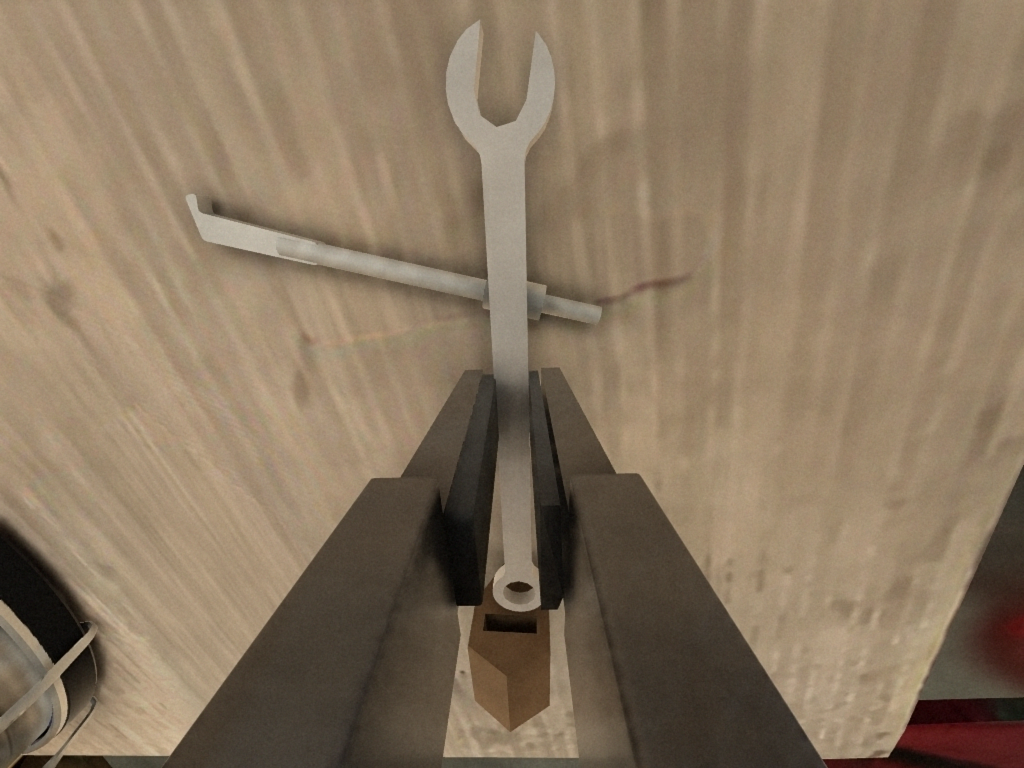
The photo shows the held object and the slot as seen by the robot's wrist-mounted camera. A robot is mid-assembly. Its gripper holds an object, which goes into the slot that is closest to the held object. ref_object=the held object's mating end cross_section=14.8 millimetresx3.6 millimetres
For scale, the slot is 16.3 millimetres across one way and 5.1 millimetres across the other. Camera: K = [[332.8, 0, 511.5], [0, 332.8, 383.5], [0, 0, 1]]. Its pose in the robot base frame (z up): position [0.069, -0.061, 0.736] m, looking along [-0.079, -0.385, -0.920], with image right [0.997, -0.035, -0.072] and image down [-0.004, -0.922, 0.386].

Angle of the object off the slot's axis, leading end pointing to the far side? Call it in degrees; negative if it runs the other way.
-1.7

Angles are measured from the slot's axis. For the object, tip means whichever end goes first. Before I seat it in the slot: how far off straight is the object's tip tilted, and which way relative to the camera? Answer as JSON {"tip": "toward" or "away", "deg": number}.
{"tip": "toward", "deg": 1.7}

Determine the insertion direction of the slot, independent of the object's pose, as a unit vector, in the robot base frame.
[0.00, -1.00, 0.00]

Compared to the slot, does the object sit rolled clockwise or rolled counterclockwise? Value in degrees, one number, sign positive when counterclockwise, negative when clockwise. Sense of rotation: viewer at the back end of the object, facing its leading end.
+0.9

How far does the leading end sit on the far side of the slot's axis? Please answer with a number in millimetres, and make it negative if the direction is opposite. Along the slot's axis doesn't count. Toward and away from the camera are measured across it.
-1.9

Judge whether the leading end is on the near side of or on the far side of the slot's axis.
near side

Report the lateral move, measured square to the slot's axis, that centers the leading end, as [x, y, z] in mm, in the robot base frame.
[-3.4, 0.0, -1.6]

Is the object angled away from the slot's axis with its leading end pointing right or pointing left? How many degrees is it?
right, 0.2 deg

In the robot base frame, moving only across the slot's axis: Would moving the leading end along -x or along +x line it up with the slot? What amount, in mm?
-x, 3.4 mm

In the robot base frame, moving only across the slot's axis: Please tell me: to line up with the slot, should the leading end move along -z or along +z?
-z

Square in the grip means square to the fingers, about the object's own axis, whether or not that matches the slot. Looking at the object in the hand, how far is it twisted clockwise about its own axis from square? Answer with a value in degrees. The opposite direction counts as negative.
+2.2

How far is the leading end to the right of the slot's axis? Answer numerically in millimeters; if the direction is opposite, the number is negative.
+3.2
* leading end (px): x=520, y=605
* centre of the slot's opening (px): x=510, y=623
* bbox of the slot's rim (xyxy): [482, 613, 536, 633]
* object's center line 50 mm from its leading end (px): x=513, y=458
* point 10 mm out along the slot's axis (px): x=509, y=601
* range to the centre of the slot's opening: 12.6 cm
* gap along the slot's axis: 10.9 mm
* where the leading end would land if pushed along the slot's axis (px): x=521, y=629
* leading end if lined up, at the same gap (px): x=508, y=599
